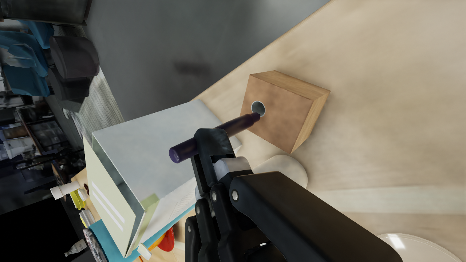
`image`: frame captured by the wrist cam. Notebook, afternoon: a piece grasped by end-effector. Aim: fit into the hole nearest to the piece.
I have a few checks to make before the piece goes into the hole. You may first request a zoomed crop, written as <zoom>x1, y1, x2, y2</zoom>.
<zoom>220, 70, 320, 170</zoom>
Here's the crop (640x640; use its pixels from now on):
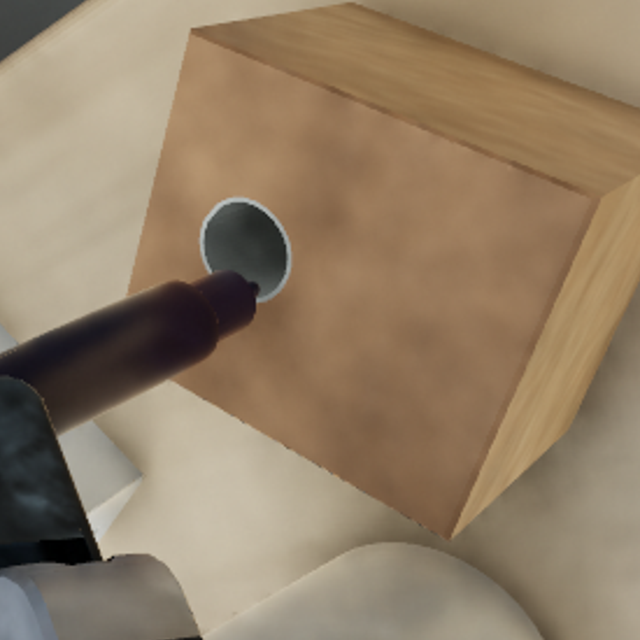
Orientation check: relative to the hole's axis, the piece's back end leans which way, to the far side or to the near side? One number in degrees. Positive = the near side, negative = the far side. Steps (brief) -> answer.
If it were straight, the piece would be seen about 35° from end-on
It's seen about 35° from end-on
Its back end leans 35 - 35 = 0°
Final answer: 0
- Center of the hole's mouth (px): [244, 250]
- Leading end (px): [255, 287]
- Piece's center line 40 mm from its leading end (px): [90, 368]
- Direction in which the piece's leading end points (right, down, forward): [0.62, -0.31, 0.72]
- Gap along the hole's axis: 1.3 mm
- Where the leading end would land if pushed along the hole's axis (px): [260, 285]
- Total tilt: 1°
